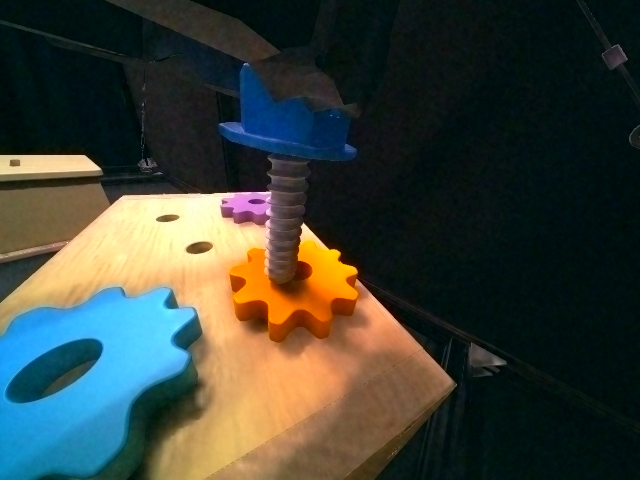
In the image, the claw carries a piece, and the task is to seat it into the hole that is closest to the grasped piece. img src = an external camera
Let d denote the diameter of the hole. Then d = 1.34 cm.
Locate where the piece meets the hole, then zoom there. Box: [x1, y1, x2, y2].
[180, 160, 390, 370]
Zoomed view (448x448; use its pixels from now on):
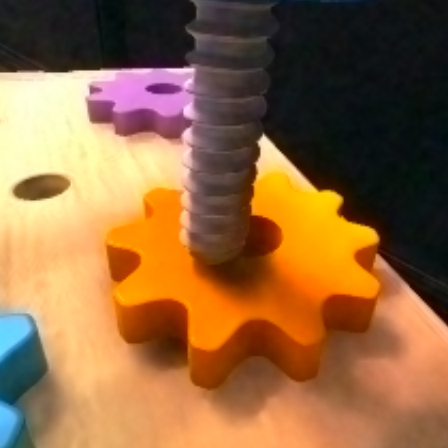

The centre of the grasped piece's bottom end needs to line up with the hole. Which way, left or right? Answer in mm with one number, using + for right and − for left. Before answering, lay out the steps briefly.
Bottom at x=216, y=243, hole at x=249, y=234
Gap along the axis ≈ 1.7 mm
Pushed straight in, it lands at x=216, y=250
Its miss has a component of 32.6 px left
Scale that way ≈ 5.23 px/mm
Offset = 32.6 / 5.23 = 6.2 mm
=> +6.2

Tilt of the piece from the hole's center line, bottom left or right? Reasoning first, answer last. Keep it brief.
Bottom at x=216, y=243
30 mm back along its center line: x=230, y=92
If it were straight, that would be at x=218, y=86
The difference has a component of 13.4 px right
At about 6.88 px/mm, that's 13.4 / 6.88 = 1.9 mm
Its back end leans asin(1.9 / 30) = 4° that way, so its bottom points left
=> Left

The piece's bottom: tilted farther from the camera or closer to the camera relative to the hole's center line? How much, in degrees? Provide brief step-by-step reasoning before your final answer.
If it were straight, the piece would be seen about 51° from end-on
It's seen about 47° from end-on
Its back end leans 51 - 47 = 4° closer to the camera, so its bottom points farther from the camera
=> Farther, 4 degrees

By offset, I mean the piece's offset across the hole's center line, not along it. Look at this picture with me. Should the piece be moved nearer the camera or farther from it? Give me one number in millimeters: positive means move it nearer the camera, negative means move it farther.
-5.0 mm

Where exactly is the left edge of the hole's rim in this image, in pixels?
x=215, y=233

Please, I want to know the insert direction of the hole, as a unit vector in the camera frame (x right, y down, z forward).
[-0.10, 0.87, 0.48]

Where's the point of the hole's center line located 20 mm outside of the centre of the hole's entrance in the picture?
x=255, y=143
